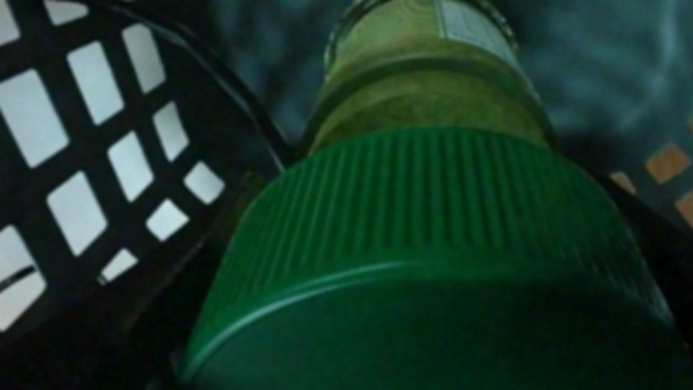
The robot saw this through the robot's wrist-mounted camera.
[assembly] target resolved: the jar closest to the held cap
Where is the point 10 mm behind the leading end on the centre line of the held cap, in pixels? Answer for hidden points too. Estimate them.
x=433, y=350
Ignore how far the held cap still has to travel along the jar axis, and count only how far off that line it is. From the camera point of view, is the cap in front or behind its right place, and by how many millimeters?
In front, 4.5 mm
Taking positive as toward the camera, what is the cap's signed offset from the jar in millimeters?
+4.5 mm
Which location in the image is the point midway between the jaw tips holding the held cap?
x=426, y=198
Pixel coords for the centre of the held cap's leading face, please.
x=431, y=283
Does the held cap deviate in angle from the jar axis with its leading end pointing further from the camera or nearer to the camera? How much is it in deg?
6° nearer
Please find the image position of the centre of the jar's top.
x=431, y=214
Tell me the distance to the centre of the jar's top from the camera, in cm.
10.2 cm
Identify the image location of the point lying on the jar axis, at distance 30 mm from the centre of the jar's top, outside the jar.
x=435, y=362
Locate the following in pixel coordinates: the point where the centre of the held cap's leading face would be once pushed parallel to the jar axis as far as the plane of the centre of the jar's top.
x=429, y=197
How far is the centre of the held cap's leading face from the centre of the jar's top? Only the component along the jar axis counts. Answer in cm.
2.07 cm
